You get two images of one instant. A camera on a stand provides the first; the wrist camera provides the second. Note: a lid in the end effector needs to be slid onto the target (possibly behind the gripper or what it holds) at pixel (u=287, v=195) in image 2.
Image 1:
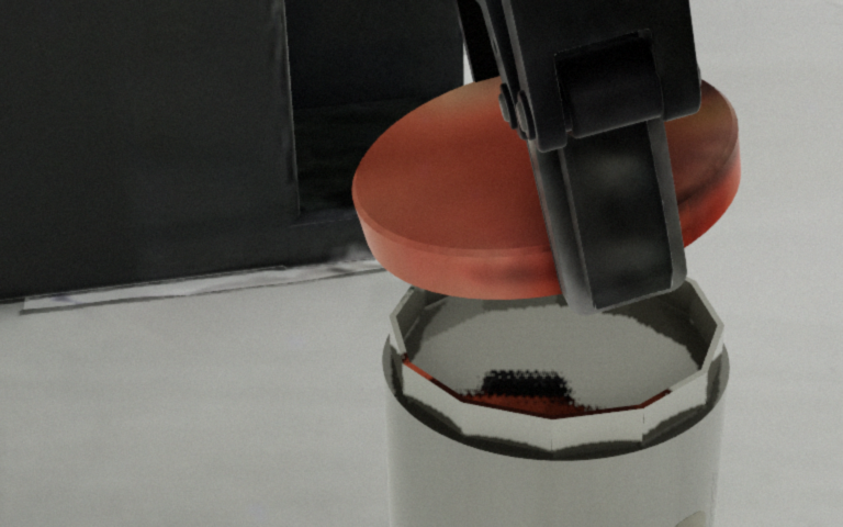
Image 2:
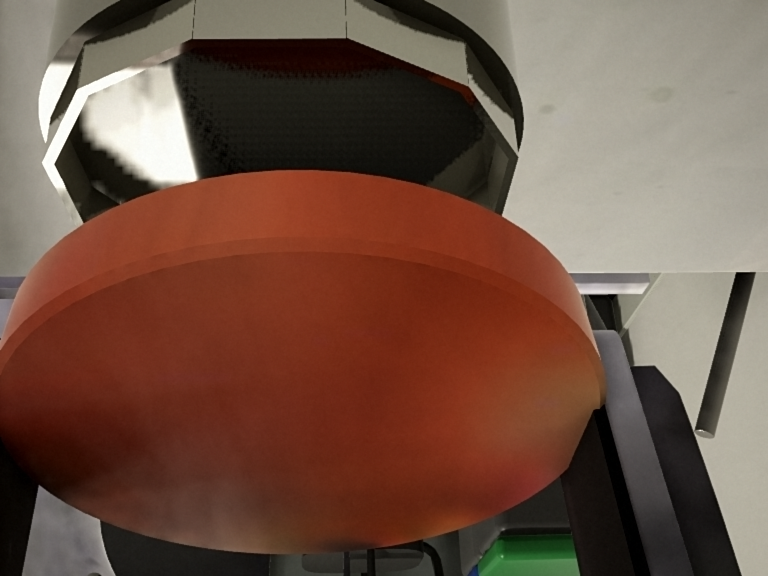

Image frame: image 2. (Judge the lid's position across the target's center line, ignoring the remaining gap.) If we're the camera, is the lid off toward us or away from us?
toward us
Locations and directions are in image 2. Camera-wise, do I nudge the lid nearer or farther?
farther
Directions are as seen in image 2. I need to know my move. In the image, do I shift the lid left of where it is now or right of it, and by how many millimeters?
Left of it, 2.8 mm
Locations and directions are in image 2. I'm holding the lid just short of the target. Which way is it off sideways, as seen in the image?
Right.
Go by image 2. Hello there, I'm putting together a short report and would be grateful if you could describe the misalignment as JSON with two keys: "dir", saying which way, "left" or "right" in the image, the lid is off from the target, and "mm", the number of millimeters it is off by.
{"dir": "right", "mm": 2.8}
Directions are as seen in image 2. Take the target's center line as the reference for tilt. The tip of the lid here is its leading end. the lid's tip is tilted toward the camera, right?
no
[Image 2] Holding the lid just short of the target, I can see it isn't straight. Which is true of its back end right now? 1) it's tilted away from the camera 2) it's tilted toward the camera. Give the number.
2
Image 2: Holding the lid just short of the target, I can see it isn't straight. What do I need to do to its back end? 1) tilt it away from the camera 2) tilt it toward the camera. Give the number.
1
